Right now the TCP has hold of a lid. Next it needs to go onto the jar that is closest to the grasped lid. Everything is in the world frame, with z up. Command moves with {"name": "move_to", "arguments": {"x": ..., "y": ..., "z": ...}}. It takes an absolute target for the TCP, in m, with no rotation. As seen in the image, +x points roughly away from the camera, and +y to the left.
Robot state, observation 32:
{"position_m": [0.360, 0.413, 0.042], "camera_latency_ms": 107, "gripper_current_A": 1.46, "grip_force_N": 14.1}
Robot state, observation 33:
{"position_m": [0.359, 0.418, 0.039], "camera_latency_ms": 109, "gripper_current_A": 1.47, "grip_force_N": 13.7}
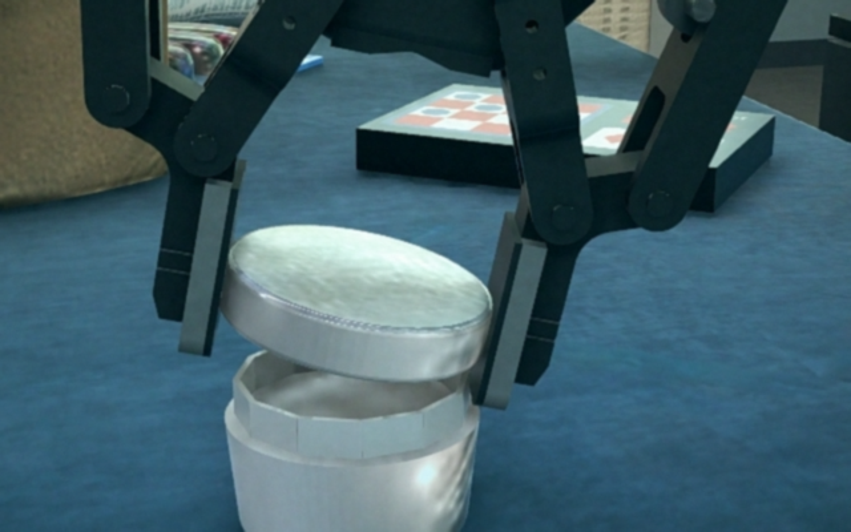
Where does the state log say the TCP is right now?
[0.359, 0.418, 0.039]

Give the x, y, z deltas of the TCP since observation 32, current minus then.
[-0.001, 0.005, -0.003]

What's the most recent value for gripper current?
1.47 A

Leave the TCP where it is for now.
{"name": "move_to", "arguments": {"x": 0.359, "y": 0.418, "z": 0.039}}
